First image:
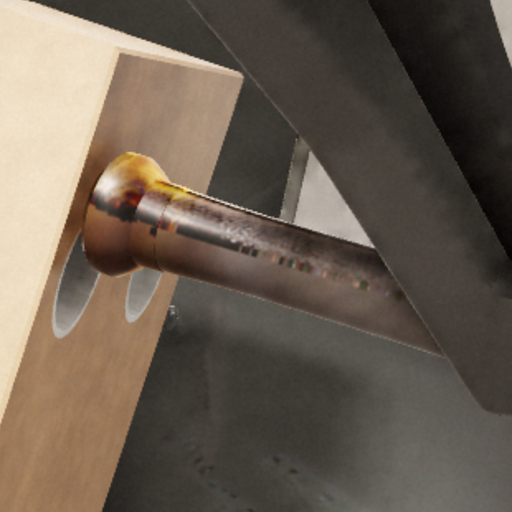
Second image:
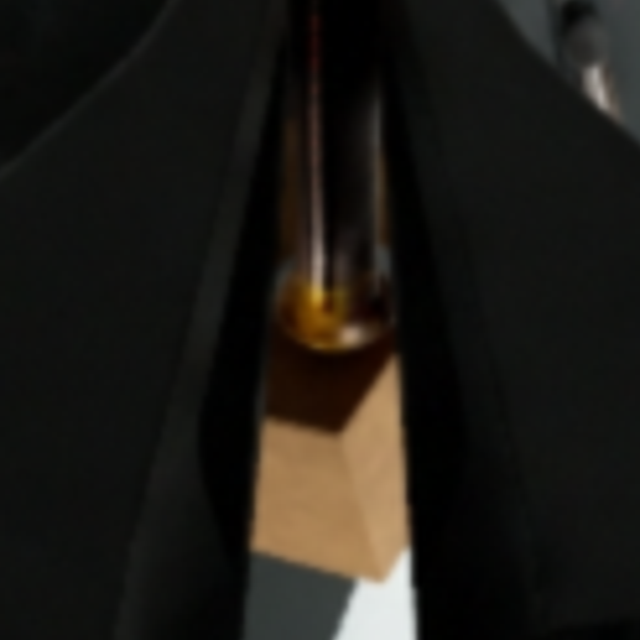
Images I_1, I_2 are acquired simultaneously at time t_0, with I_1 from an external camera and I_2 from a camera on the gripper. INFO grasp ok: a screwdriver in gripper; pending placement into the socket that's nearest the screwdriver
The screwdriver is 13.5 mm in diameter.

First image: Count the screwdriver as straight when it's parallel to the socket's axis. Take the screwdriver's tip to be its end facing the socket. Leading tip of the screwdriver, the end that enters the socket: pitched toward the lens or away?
Away
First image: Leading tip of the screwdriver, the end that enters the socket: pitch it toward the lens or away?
Toward the lens
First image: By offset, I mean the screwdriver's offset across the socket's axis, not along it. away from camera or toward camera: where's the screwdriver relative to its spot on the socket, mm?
toward camera, 5.0 mm
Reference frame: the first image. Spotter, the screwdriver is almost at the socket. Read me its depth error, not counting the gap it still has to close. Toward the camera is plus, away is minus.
+5.0 mm
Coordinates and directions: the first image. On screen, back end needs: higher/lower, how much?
Lower, 2°
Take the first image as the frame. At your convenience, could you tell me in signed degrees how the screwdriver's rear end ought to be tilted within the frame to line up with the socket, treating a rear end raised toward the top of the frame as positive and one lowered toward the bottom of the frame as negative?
-2°
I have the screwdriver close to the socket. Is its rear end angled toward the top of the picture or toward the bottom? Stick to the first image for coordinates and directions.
Top
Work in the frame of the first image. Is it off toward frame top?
Yes
